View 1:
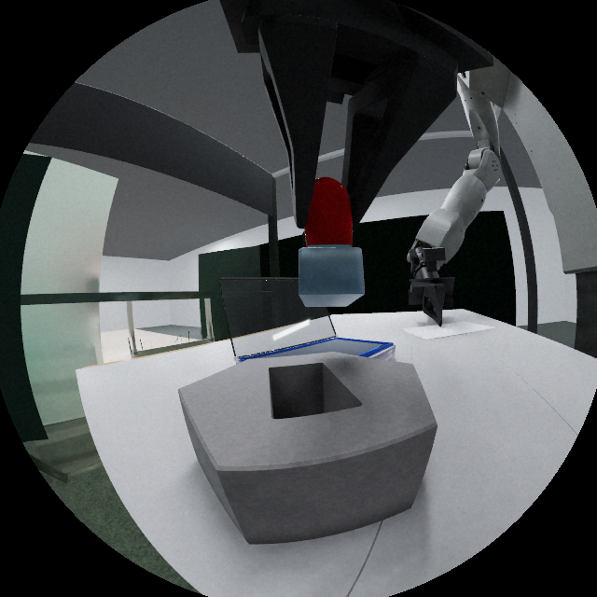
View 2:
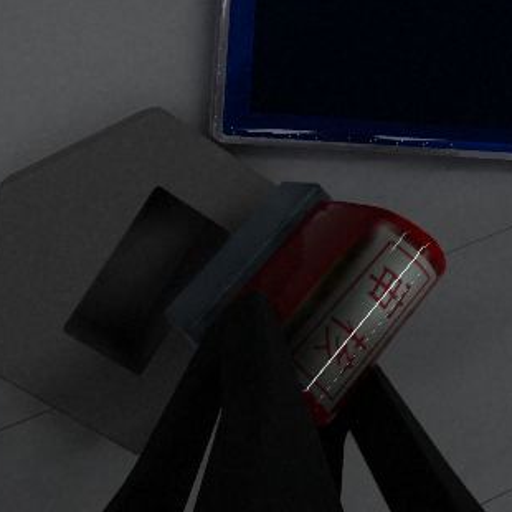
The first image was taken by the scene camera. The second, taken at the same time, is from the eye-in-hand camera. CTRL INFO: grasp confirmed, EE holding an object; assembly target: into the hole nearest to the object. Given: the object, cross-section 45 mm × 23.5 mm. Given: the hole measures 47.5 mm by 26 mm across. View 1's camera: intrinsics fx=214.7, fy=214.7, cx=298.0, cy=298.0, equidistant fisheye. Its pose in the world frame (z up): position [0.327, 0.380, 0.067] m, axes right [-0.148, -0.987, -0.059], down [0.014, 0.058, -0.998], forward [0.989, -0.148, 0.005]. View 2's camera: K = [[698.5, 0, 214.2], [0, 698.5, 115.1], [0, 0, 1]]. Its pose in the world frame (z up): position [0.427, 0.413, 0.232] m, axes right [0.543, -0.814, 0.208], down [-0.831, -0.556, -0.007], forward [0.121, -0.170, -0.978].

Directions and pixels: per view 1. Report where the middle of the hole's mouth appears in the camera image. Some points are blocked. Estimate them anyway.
[304, 383]
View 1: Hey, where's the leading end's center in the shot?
[328, 302]
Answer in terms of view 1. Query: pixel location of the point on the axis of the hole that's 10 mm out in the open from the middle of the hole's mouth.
[303, 357]
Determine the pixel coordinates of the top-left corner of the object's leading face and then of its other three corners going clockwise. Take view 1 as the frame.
[298, 294], [365, 293], [347, 306], [304, 307]
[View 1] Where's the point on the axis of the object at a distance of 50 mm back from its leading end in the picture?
[324, 205]
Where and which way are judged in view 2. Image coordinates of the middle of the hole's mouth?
[148, 280]
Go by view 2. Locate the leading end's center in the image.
[256, 276]
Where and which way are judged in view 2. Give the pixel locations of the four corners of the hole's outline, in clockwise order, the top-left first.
[156, 184], [231, 233], [140, 377], [61, 330]
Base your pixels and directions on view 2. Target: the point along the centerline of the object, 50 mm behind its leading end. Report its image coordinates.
[363, 319]
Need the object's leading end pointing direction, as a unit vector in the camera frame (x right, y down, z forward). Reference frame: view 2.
[-0.33, 0.07, 0.94]
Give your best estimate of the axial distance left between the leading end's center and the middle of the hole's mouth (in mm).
29.2 mm
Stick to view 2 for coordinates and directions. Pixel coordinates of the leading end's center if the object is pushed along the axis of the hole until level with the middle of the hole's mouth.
[229, 254]
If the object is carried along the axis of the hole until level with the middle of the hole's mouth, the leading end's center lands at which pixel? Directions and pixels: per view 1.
[331, 364]
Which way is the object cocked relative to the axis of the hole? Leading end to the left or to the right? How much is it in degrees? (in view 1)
left, 3°
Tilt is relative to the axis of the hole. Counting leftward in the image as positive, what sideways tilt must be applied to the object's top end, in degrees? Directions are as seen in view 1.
3°
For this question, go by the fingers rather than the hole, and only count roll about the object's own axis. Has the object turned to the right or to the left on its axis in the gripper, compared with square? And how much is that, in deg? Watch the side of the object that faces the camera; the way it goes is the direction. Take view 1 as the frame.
left, 13°
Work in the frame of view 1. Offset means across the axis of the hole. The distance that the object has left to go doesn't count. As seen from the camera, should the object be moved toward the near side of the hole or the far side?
near
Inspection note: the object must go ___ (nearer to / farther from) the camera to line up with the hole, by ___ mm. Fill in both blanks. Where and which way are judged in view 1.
Nearer to, 21.4 mm
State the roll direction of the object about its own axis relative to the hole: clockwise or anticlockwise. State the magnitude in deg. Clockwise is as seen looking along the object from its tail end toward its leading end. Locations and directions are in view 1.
clockwise, 13°
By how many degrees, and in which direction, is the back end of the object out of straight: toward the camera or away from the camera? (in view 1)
8°, away from the camera
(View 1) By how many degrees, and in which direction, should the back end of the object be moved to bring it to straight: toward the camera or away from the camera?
8°, toward the camera
